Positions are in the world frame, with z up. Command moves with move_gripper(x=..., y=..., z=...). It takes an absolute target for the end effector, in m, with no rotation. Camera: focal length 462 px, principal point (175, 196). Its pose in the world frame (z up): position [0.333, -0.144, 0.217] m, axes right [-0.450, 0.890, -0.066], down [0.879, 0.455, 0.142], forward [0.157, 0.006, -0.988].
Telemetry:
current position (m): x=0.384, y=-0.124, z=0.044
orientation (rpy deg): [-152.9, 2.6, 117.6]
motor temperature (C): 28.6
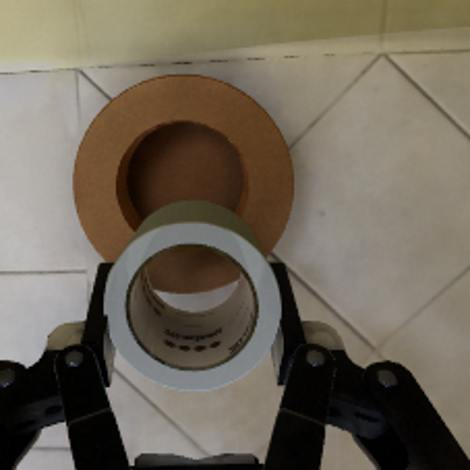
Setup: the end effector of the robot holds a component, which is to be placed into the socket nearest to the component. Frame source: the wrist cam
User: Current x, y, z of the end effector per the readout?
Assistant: x=0.384, y=-0.124, z=0.044

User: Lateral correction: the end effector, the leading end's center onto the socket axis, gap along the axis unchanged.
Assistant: move_gripper(x=0.358, y=-0.144, z=0.044)
